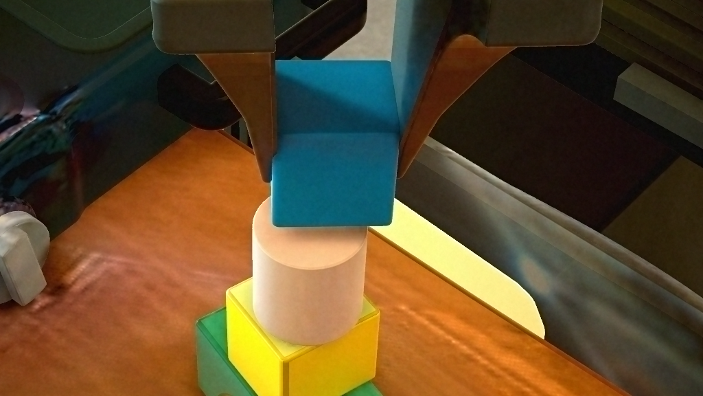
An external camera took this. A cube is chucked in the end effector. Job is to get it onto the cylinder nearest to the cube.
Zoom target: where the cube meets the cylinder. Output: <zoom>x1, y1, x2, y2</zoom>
<zoom>190, 10, 450, 270</zoom>
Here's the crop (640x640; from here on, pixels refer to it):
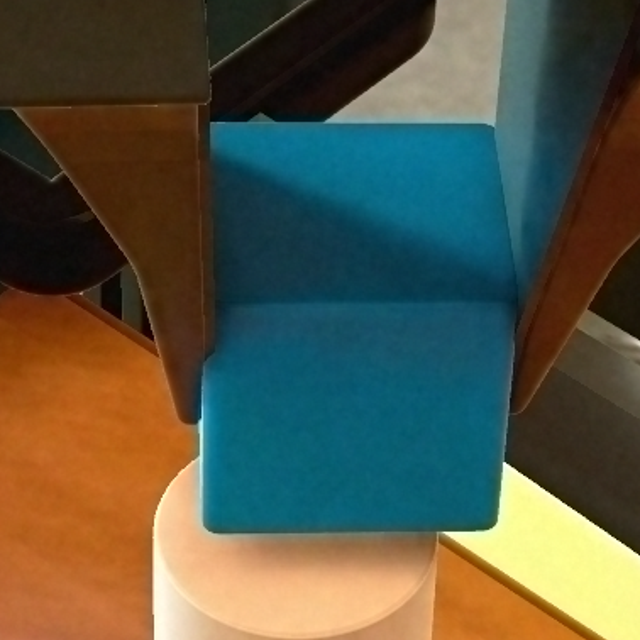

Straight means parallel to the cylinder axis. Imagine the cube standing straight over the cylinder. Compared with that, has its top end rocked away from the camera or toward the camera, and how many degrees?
Away from the camera, 5 degrees.

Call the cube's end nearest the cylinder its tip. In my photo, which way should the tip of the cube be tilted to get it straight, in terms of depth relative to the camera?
Away from the camera

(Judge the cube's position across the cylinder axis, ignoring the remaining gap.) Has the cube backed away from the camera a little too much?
Yes

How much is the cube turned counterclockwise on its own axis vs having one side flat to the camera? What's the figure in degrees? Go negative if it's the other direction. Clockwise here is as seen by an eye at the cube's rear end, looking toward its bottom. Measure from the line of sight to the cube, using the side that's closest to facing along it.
+4

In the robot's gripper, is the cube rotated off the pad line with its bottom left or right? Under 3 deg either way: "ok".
ok

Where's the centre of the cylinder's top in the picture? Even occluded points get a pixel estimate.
(296, 529)

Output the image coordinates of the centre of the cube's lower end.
(343, 438)

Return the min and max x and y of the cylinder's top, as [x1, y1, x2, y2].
[153, 427, 437, 636]

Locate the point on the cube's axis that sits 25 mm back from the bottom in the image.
(351, 241)

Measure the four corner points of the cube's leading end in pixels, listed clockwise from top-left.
(195, 348), (476, 345), (499, 533), (202, 536)

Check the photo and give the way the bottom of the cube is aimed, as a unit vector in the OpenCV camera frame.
[-0.04, 0.75, 0.65]

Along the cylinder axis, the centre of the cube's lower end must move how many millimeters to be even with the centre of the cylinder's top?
5.5 mm

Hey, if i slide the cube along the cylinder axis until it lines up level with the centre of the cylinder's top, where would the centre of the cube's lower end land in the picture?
(342, 476)

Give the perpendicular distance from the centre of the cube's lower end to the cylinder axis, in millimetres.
8.8 mm
